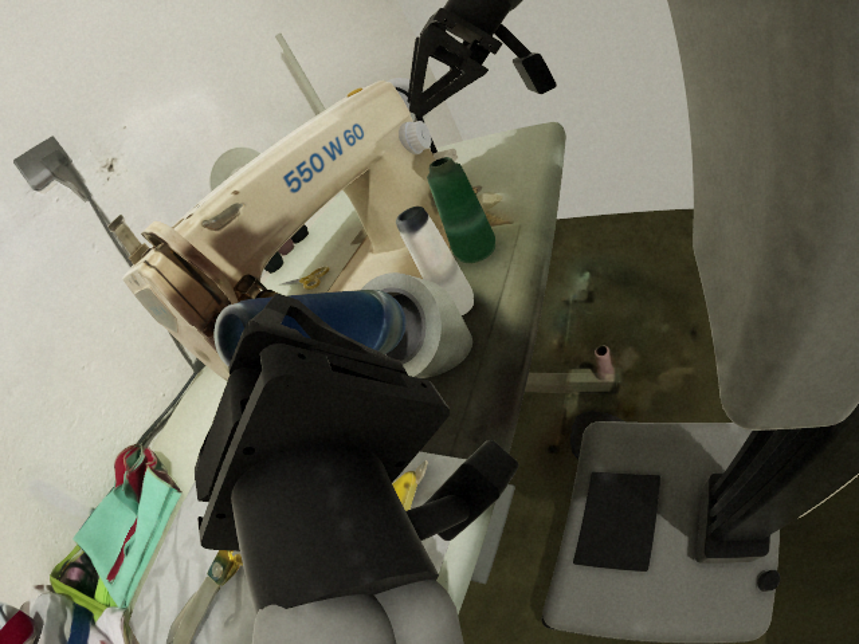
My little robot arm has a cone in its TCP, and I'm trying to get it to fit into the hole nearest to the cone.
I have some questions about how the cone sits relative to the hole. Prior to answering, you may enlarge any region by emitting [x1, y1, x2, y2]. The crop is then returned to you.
[160, 120, 500, 460]
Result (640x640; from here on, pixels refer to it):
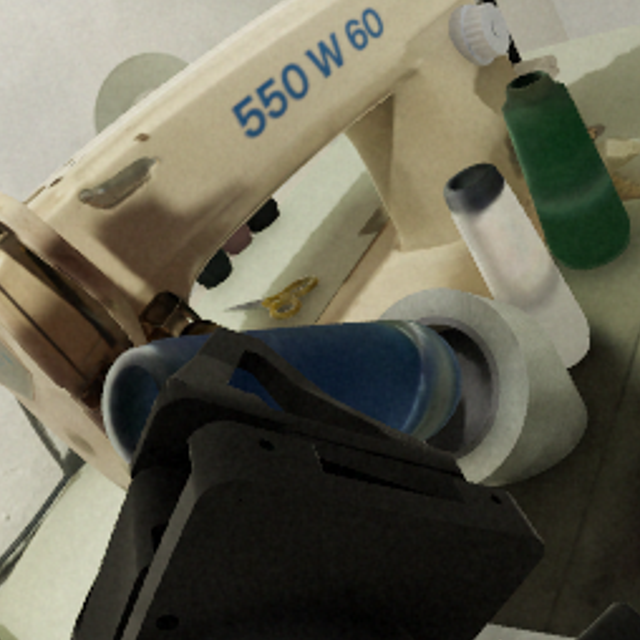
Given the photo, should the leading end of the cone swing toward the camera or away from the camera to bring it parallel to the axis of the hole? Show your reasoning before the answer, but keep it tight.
If it were straight, the cone would be seen about 32° from end-on
It's seen about 30° from end-on
Its rear end leans 32 - 30 = 2° toward the camera, so its leading end points away from the camera
Answer: toward
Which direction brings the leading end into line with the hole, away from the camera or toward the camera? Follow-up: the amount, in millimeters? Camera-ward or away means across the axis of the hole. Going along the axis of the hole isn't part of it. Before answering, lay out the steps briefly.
Leading end at (413, 381), hole at (433, 389)
Gap along the axis ≈ 4.8 mm
Pushed straight in, it lands at (419, 381)
Its miss has a component of 13.8 px away from the camera
Scale that way ≈ 1.97 px/mm
Offset = 13.8 / 1.97 = 7.0 mm
Answer: toward, 7.0 mm
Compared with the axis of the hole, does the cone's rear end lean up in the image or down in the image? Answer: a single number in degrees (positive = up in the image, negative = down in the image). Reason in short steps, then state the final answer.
Leading end at (413, 381)
50 mm back along its center line: (346, 387)
If it were straight, that would be at (341, 378)
The difference has a component of 9.5 px down in the image
At about 2.73 px/mm, that's 9.5 / 2.73 = 3.5 mm
Its rear end leans asin(3.5 / 50) = 4° that way, so its leading end points up in the image
Answer: -4
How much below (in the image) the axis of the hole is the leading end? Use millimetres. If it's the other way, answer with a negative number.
-3.6
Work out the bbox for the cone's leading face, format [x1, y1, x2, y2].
[368, 327, 462, 434]
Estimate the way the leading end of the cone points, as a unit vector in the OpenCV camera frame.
[0.37, -0.05, 0.93]
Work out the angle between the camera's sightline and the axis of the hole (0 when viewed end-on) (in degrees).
31 deg
